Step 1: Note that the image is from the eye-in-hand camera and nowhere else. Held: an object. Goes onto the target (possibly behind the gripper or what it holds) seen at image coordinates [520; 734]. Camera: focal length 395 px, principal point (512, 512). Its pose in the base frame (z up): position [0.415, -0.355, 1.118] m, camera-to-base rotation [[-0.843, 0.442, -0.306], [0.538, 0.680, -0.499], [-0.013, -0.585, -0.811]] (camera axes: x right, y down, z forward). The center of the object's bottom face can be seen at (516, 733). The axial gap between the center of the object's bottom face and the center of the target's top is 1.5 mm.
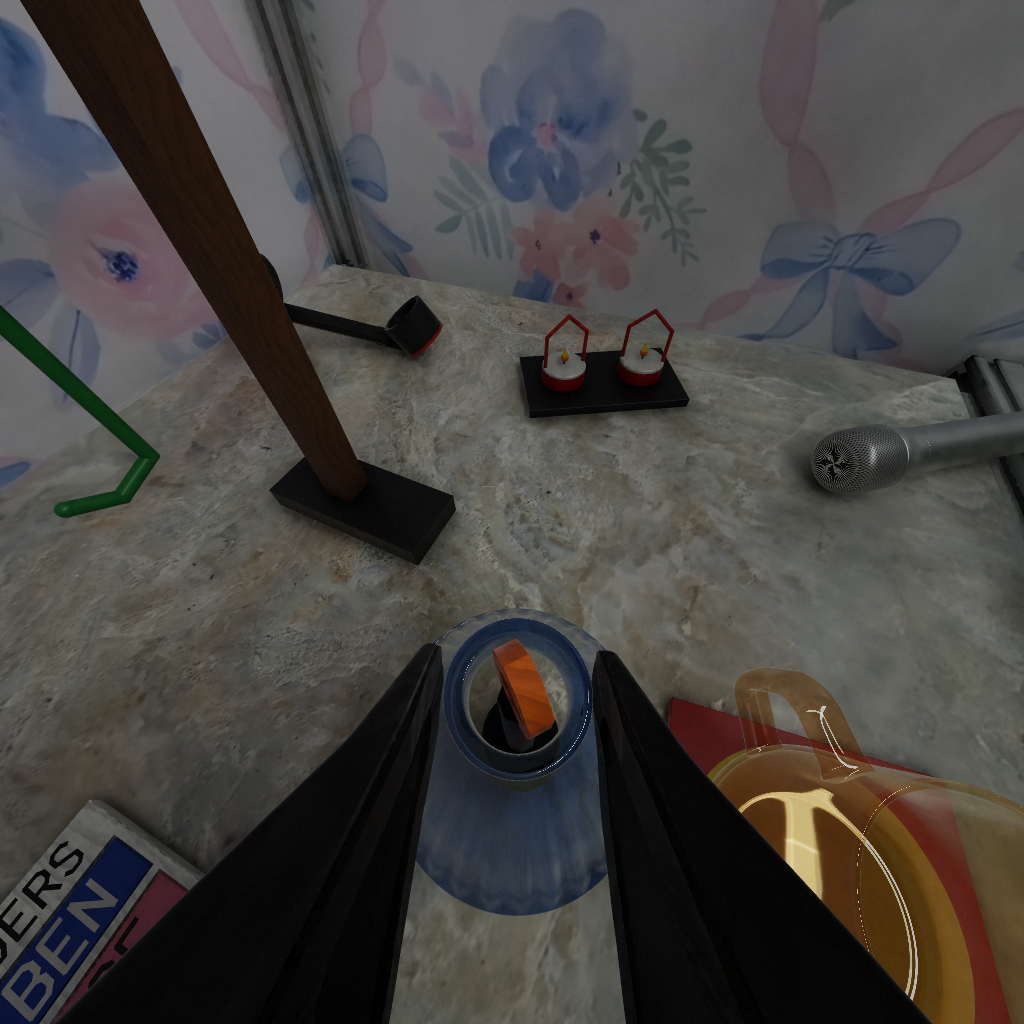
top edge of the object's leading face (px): (515, 609)
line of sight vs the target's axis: 7 deg
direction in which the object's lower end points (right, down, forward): [0.00, 0.57, 0.82]
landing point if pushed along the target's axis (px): (516, 734)
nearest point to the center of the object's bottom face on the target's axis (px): (520, 733)
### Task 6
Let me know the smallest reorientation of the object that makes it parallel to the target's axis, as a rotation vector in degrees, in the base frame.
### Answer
[1, 0, 0]
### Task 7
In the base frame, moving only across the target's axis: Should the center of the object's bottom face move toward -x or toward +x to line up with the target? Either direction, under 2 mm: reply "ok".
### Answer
ok
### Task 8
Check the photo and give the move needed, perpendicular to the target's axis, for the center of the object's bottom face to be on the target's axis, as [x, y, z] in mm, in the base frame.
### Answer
[-1.3, 0.9, 0.0]
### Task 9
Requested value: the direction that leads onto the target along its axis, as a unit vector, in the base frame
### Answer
[0.00, 0.00, -1.00]
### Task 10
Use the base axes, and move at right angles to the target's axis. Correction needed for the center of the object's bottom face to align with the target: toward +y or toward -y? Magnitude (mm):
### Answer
0.9 mm +y
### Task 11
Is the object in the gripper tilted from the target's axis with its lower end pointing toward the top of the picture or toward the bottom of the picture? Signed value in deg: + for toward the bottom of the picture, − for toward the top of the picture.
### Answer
-1
